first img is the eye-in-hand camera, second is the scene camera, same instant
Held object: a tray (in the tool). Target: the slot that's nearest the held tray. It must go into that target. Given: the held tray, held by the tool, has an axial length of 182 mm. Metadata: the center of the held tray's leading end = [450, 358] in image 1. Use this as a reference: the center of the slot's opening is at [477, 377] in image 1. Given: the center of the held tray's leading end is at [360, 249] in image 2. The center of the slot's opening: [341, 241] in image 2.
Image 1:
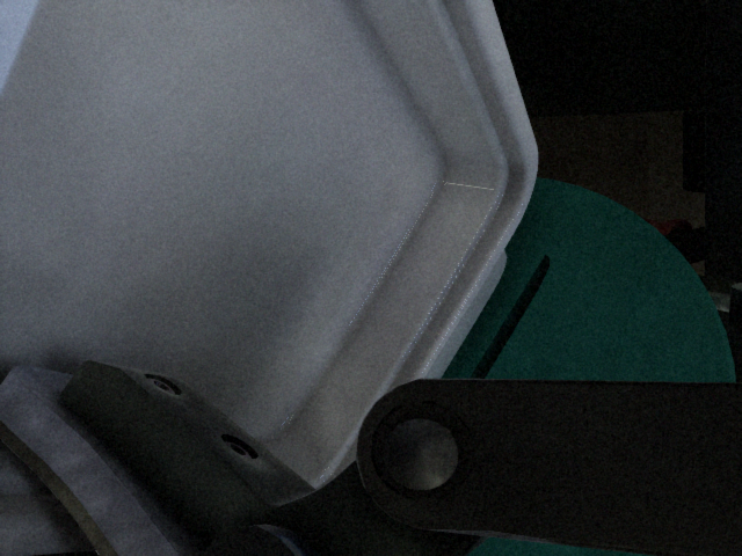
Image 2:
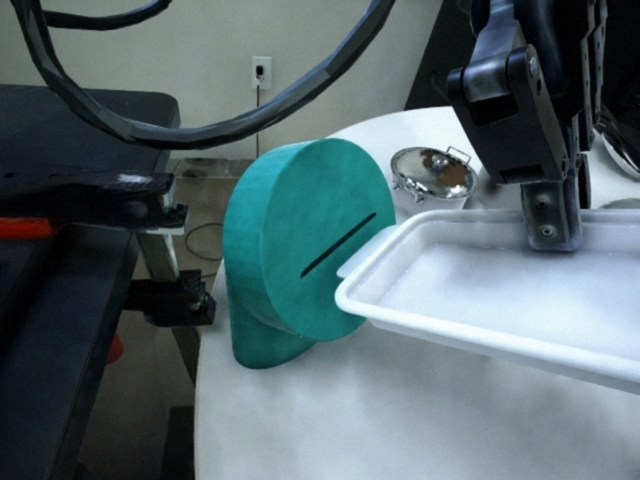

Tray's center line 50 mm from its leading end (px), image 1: [376, 303]
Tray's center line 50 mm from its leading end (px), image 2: [439, 256]
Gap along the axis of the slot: 12 mm
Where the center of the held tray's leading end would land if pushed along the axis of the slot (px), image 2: [343, 247]
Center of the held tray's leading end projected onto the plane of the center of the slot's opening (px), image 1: [463, 368]
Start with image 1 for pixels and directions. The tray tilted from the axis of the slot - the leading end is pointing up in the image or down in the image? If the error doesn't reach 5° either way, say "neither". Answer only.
neither
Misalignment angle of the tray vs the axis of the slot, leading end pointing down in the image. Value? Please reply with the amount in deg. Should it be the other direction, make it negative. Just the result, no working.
-1
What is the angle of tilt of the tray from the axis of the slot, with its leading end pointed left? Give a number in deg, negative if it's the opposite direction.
0
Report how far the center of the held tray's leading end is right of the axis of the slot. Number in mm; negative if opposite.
-4
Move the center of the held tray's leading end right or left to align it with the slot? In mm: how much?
Right, 4 mm
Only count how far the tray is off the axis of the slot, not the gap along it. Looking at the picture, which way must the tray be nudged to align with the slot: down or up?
Down
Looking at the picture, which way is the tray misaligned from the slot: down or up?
Up
